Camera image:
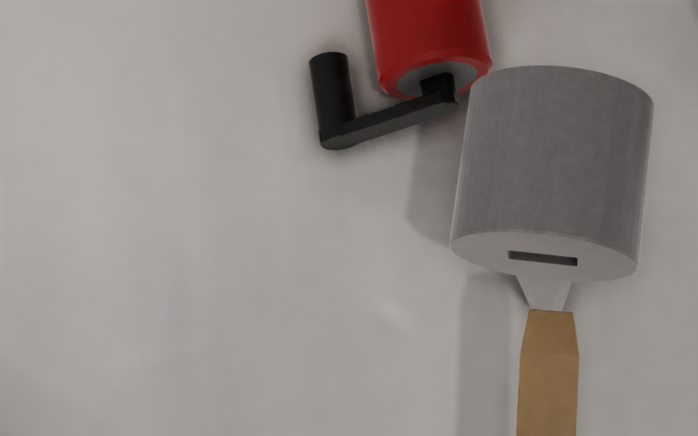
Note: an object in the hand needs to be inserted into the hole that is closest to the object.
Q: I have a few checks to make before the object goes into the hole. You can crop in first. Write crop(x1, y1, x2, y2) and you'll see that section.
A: crop(378, 116, 698, 436)
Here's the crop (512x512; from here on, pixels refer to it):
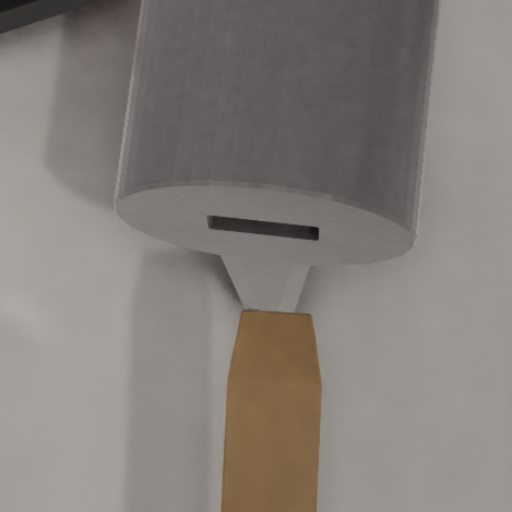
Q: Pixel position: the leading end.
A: (276, 311)
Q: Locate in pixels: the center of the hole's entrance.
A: (262, 227)
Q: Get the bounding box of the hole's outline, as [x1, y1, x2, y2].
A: [206, 214, 319, 240]
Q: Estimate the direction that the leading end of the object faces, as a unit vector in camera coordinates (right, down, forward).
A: [0.07, -0.99, 0.13]
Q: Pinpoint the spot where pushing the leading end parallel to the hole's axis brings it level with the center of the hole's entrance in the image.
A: (286, 222)
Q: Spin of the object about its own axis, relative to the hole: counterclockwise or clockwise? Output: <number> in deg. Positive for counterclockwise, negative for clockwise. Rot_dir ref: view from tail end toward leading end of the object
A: -6
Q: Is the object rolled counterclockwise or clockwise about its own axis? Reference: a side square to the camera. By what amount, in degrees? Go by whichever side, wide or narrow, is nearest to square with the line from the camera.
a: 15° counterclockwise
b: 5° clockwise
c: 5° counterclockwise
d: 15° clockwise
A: b
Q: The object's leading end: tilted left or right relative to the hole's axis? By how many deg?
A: Left, 4°
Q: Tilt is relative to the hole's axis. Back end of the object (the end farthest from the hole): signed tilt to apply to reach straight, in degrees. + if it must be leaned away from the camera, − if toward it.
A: -8°
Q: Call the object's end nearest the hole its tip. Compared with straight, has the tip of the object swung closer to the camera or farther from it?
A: closer
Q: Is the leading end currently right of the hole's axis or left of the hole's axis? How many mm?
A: Right, 3.0 mm
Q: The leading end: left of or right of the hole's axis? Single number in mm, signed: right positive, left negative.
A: 3.0
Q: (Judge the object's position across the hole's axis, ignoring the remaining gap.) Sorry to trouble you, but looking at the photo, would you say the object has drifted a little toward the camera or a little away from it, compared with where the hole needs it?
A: toward
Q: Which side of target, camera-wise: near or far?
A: Near.
